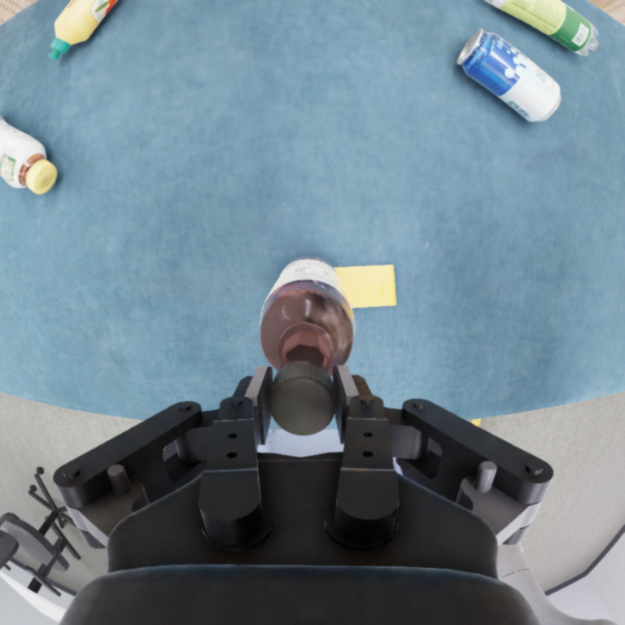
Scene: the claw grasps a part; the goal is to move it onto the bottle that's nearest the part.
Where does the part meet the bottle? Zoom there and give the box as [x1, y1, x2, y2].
[250, 310, 400, 460]
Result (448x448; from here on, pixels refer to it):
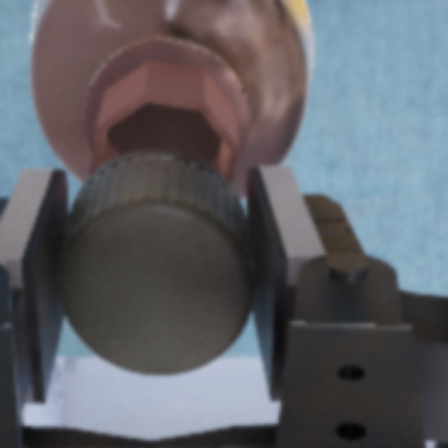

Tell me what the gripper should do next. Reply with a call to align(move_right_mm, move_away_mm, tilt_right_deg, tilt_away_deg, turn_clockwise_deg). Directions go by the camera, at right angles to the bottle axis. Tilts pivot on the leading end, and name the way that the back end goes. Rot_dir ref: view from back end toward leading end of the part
align(0.3, -10.8, 0, 4, 0)
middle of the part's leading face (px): [158, 236]
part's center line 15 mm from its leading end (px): [157, 280]
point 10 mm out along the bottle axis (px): [162, 192]
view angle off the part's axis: 26.0°
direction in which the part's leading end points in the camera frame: [-0.02, -0.21, 0.98]
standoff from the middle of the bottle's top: 4.8 mm
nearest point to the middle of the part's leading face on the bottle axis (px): [162, 177]
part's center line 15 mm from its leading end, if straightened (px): [156, 285]
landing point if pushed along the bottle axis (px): [158, 222]
